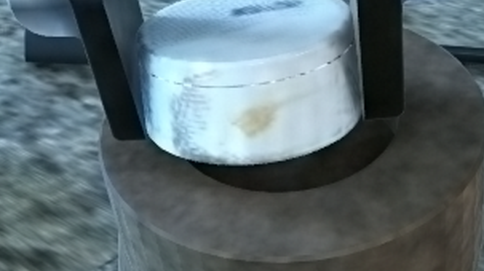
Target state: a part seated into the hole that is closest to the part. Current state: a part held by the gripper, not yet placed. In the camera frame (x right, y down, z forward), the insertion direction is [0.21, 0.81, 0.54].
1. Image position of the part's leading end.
(252, 112)

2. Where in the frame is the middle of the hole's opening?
(282, 113)

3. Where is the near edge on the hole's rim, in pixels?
(295, 191)

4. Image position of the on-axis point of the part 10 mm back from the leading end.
(246, 64)

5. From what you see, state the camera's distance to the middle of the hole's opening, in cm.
18.3 cm

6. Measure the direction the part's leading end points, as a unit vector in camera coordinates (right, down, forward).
[0.17, 0.92, 0.35]

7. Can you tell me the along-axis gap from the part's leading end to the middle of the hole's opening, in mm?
5 mm

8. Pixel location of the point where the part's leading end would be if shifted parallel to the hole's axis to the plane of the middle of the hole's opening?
(254, 131)

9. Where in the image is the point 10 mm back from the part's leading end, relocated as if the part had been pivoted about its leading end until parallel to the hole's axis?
(245, 70)

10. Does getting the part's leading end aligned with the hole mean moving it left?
no

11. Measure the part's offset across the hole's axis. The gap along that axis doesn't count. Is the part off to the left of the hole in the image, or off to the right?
It's off to the left.

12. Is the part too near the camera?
Yes

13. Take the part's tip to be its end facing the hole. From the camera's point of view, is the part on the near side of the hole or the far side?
The near side.

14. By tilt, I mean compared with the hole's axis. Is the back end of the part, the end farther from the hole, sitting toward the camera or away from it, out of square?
Away from it

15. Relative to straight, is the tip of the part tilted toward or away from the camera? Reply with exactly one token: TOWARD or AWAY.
TOWARD

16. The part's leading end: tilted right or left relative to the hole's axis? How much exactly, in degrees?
left, 1 degree

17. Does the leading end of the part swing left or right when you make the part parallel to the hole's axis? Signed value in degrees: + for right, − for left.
1

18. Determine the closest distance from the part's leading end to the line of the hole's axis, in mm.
7 mm
